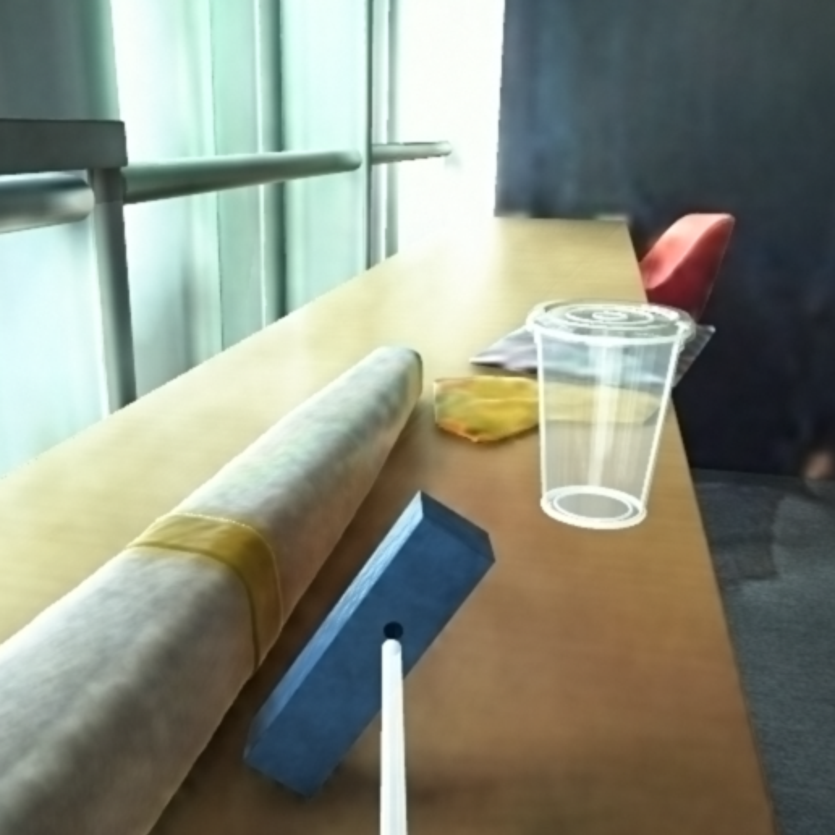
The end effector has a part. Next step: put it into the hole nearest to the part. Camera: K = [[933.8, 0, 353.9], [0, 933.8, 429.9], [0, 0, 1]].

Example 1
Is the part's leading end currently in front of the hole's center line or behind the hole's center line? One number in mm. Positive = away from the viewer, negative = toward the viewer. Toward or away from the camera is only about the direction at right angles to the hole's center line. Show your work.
Leading end at (391, 647), hole at (393, 630)
Gap along the axis ≈ 14.6 mm
Pushed straight in, it lands at (391, 624)
Its miss has a component of 6.3 px toward the viewer
Scale that way ≈ 2.7 px/mm
Offset = 6.3 / 2.7 = 2.3 mm
Answer: -2.3
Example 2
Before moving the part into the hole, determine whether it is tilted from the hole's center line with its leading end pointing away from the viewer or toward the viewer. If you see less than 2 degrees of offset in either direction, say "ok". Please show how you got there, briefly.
Leading end at (391, 647)
50 mm back along its center line: (392, 744)
If it were straight, that would be at (394, 747)
The difference has a component of 2.7 px toward the viewer
At about 3.24 px/mm, that's 2.7 / 3.24 = 0.8 mm
Its rear end leans asin(0.8 / 50) = 1° that way, so its leading end points away from the viewer
Answer: ok
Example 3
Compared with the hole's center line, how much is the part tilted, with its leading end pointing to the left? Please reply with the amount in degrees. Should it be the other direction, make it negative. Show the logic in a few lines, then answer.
Leading end at (391, 647)
50 mm back along its center line: (392, 744)
If it were straight, that would be at (394, 747)
The difference has a component of 1.2 px to the left
At about 3.81 px/mm, that's 1.2 / 3.81 = 0.3 mm
Its rear end leans asin(0.3 / 50) = 0° that way
Answer: 0
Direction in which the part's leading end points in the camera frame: [0.03, -0.29, 0.96]
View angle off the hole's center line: 30 degrees
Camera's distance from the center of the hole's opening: 31.5 cm
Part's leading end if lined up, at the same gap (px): (394, 654)
